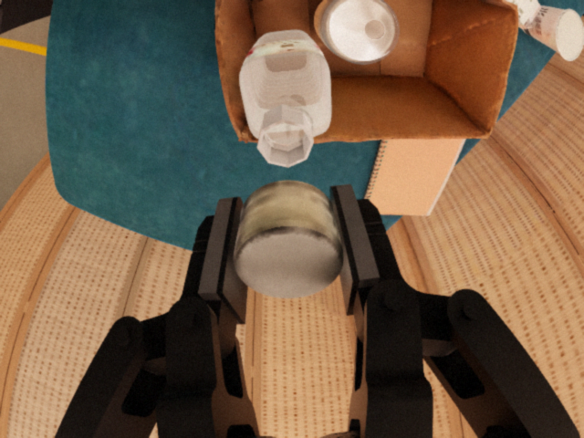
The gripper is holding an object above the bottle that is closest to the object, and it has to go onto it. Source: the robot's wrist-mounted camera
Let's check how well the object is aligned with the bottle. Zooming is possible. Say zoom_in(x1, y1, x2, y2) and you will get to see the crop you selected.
zoom_in(150, 10, 440, 300)
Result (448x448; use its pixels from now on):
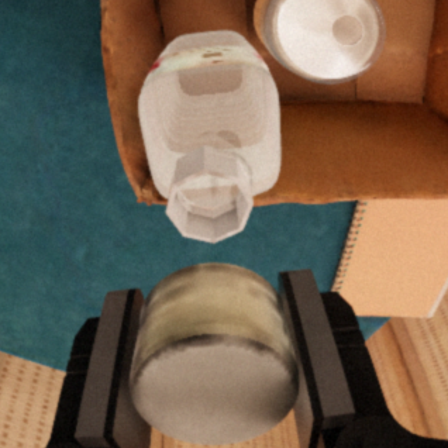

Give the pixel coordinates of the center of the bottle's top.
(209, 207)

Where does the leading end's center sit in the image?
(213, 326)

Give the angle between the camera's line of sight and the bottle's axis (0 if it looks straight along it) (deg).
31.2°

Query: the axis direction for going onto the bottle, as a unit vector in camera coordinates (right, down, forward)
[-0.03, -0.74, 0.68]

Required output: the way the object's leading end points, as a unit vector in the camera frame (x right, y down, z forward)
[-0.03, -0.61, 0.79]

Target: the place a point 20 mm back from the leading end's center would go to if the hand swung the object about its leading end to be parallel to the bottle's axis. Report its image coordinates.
(215, 405)

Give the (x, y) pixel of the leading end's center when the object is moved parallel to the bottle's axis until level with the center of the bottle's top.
(210, 214)

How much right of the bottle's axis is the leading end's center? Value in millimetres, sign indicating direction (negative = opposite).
0

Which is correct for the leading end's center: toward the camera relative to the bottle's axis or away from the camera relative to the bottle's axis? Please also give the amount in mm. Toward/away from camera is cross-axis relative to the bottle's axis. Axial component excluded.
Away, 2 mm

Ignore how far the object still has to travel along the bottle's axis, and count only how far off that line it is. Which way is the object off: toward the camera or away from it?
Away from the camera, 2 mm.

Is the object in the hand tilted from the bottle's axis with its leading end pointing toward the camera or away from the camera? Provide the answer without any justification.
Away
